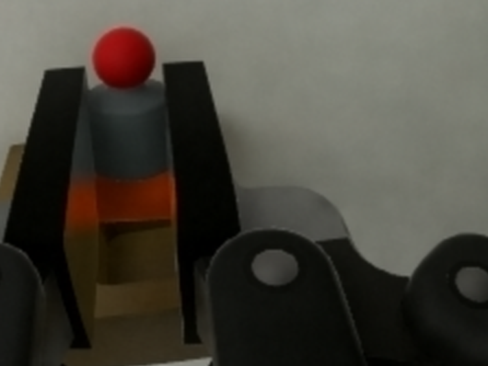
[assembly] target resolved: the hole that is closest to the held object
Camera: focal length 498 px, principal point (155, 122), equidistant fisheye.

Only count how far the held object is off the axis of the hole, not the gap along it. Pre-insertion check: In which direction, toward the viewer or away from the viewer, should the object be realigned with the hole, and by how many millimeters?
Away from the viewer, 5 mm
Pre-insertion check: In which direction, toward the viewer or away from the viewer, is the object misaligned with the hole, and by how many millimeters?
Toward the viewer, 5 mm
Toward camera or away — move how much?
5 mm away from the camera.
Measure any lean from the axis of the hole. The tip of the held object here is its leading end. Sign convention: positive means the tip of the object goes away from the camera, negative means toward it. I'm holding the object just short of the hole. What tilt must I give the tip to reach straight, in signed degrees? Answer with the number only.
5.0
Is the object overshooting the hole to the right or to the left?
right
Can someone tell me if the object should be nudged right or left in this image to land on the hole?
It should be nudged left.
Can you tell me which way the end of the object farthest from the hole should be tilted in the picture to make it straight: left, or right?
Left
